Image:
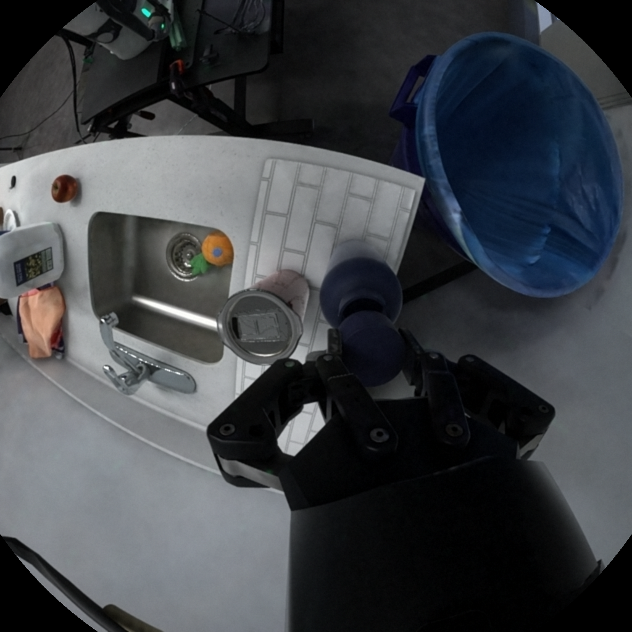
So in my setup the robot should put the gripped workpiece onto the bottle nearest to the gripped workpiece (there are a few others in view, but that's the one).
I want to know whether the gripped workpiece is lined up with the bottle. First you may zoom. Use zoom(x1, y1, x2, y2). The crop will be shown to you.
zoom(300, 250, 440, 390)
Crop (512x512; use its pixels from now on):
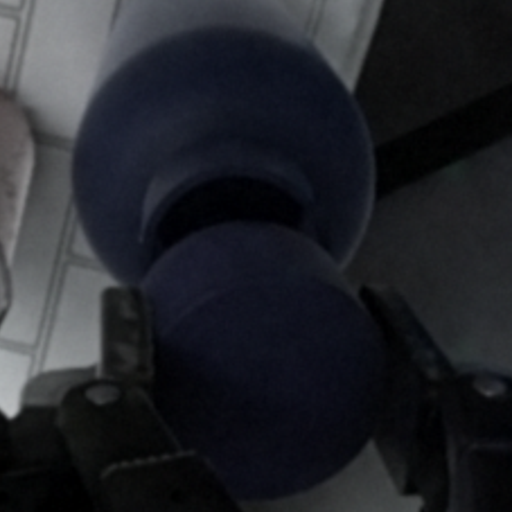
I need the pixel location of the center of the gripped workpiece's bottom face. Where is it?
[241, 327]
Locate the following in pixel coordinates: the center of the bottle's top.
[235, 257]
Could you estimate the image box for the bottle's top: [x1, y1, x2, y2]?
[139, 165, 330, 341]
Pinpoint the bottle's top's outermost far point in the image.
[246, 341]
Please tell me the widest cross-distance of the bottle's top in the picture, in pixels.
192
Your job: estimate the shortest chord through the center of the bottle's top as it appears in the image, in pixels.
175
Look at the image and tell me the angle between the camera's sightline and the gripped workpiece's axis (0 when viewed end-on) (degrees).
26
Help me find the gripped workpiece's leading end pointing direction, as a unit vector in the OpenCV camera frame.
[0.02, -0.33, 0.94]
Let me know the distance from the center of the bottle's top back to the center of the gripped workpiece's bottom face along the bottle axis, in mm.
9.0
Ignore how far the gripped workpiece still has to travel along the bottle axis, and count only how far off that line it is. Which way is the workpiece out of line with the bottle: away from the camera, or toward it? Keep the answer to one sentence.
It is out of line away from the camera.
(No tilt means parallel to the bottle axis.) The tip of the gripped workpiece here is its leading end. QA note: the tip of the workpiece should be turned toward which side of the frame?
Right
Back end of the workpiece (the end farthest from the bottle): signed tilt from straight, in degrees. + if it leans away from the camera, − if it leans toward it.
-2°
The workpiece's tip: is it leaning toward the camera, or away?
away
